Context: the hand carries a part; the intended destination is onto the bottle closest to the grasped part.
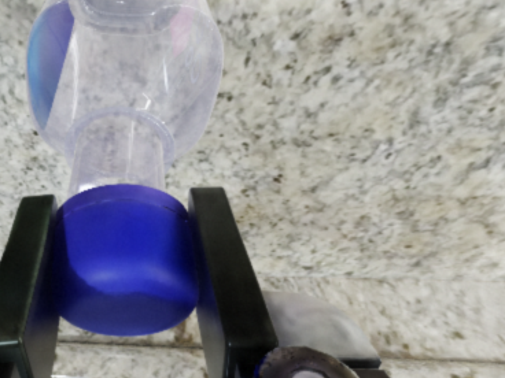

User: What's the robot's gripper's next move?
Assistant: Swing the part's tail end 3.6° left and 4.2° to the near side, pivoting on its leading end. Shift the part 1.4 mm left and 4.9 mm to the far side. Then guide it straight on.
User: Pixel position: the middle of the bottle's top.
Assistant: [115, 207]
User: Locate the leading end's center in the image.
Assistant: [120, 226]
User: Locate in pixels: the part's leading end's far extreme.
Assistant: [118, 260]
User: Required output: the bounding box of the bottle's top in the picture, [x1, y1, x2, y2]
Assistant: [66, 172, 166, 237]
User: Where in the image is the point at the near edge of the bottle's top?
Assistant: [117, 171]
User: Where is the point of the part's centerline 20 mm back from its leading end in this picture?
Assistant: [123, 313]
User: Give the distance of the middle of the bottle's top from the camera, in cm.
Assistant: 10.2 cm
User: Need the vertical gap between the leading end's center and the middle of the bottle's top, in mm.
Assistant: 9.7 mm
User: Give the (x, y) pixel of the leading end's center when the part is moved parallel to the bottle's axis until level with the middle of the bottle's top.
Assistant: [122, 194]
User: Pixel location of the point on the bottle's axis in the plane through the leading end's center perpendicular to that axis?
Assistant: [113, 238]
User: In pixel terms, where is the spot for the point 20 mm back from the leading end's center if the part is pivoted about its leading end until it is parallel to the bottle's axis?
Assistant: [117, 309]
